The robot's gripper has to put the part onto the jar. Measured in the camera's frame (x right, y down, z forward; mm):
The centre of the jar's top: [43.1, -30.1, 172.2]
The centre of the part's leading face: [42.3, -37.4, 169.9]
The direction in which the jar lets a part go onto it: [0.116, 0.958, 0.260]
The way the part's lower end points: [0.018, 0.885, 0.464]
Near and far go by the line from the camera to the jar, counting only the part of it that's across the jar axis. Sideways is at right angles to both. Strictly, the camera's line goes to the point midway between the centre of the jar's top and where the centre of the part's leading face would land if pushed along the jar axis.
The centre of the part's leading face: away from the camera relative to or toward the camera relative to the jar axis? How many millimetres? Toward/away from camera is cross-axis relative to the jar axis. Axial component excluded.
0 mm
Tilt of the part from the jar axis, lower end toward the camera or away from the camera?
Away
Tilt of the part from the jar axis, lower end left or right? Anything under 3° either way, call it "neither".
Left
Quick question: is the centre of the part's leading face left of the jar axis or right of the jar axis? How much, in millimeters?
0 mm
